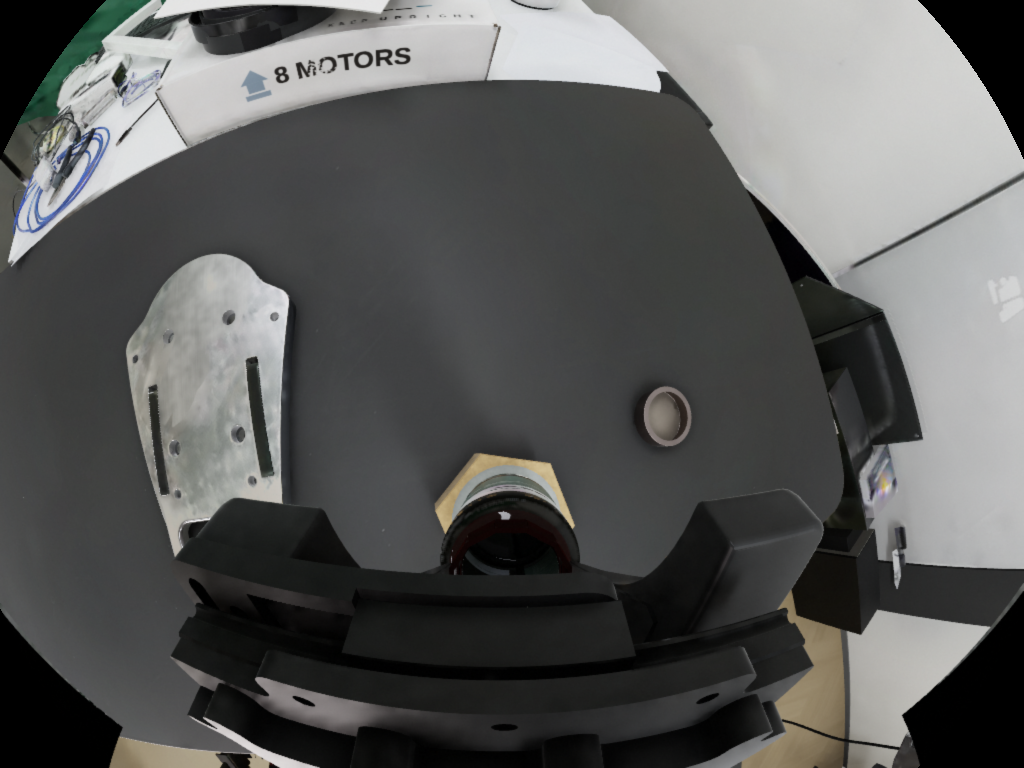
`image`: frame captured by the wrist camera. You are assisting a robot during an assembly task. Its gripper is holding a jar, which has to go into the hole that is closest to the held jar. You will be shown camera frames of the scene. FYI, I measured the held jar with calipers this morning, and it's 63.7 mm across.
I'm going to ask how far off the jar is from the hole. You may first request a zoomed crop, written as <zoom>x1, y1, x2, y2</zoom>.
<zoom>370, 360, 640, 630</zoom>
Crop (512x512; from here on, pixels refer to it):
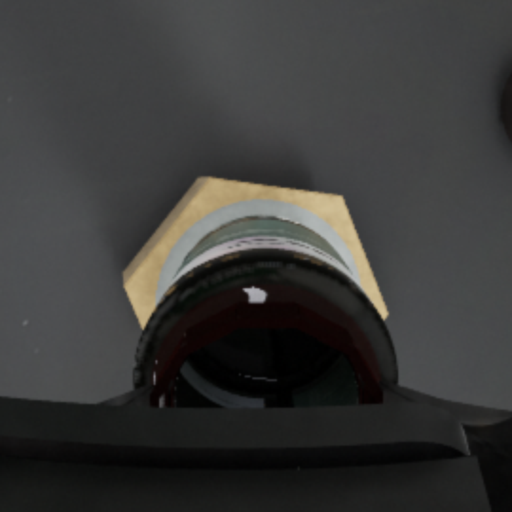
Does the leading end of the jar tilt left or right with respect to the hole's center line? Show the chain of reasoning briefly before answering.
Leading end at x=263, y=304
50 mm back along its center line: x=264, y=343
If it were straight, that would be at x=298, y=332
The difference has a component of 33.3 px left
At about 3.44 px/mm, that's 33.3 / 3.44 = 9.7 mm
Its back end leans asin(9.7 / 50) = 11° that way, so its leading end points right
Answer: Right
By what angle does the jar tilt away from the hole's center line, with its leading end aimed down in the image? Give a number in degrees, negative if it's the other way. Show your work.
Leading end at x=263, y=304
50 mm back along its center line: x=264, y=343
If it were straight, that would be at x=298, y=332
The difference has a component of 10.2 px down in the image
At about 3.35 px/mm, that's 10.2 / 3.35 = 3.0 mm
Its back end leans asin(3.0 / 50) = 3° that way, so its leading end points up in the image
Answer: -3
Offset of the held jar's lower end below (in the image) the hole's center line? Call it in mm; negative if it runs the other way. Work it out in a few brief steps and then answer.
Leading end at x=263, y=304, hole at x=261, y=303
Gap along the axis ≈ 22.2 mm
Pushed straight in, it lands at x=251, y=294
Its miss has a component of 9.1 px up in the image
Scale that way ≈ 2.55 px/mm
Offset = 9.1 / 2.55 = 3.6 mm
Answer: -3.6
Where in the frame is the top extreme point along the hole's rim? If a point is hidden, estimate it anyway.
x=261, y=215
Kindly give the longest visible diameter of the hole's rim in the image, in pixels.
177 px
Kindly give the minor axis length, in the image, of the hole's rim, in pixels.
170 px
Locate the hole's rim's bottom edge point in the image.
x=261, y=387
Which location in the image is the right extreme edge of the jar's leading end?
x=348, y=303
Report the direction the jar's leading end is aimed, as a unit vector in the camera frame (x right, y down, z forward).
[-0.01, 0.12, 0.99]
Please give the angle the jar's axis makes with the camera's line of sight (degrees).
13 degrees
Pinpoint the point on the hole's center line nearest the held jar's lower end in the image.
x=273, y=313
